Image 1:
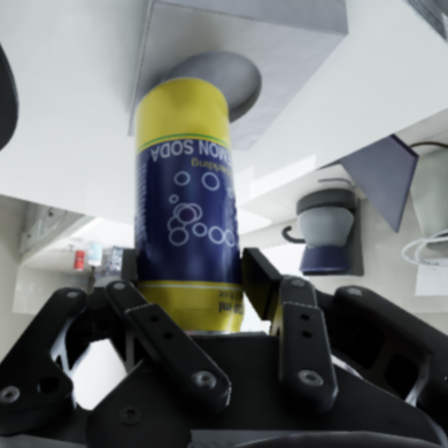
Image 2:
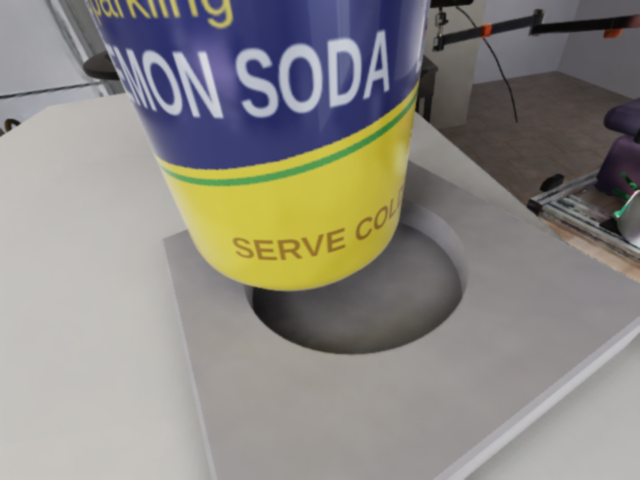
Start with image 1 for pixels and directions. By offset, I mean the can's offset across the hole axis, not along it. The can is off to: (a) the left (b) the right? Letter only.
a

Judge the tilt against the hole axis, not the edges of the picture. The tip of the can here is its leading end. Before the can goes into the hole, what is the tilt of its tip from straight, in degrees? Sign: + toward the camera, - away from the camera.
-1.6°

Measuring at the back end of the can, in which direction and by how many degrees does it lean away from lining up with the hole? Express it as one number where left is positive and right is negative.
-3.8°

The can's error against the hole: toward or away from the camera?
Away

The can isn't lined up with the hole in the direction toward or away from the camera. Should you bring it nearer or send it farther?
Nearer
